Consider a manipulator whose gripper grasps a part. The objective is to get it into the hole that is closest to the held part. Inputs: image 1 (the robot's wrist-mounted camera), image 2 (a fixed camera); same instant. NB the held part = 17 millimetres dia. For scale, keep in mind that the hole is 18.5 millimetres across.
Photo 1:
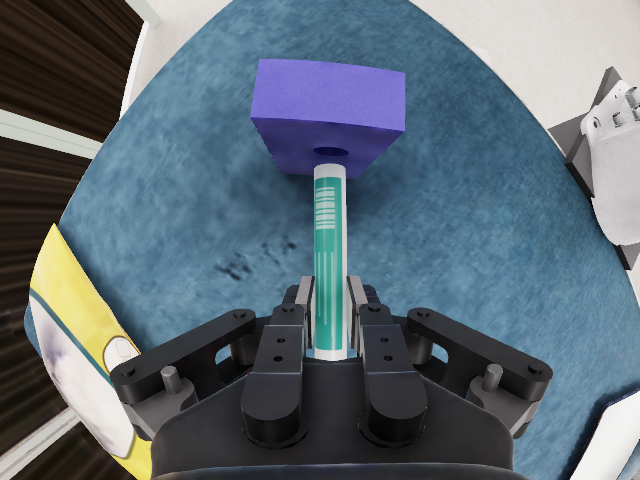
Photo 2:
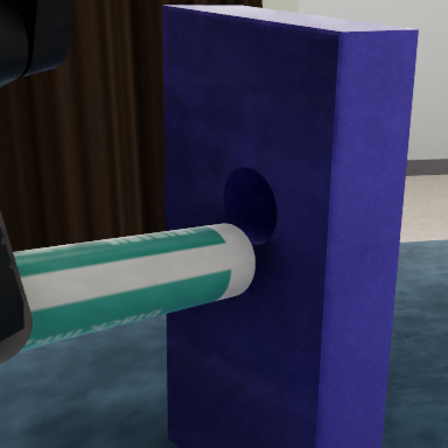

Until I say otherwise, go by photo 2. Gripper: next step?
Swing the part's tail end 6 deg toward the bottom of the picture and 8 deg away from the viewer, pivoting on its leading end. Move the part 10.6 mm toward the top of the picture and 4.6 mm toward the viewer. Then slide it straight in.
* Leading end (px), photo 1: [329, 168]
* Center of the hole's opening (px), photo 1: [330, 151]
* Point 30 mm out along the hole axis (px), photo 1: [326, 209]
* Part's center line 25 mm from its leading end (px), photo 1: [330, 213]
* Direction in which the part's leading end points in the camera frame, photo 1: [0.00, -1.00, 0.10]
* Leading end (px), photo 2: [228, 259]
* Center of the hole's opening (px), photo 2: [249, 206]
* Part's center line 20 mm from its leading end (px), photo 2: [160, 272]
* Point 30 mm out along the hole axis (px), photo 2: [138, 236]
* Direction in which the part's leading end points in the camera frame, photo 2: [0.54, -0.06, 0.84]
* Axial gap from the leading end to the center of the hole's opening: 6.7 mm
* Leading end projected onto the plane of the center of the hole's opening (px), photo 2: [250, 252]
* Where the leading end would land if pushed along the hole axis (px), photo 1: [330, 156]
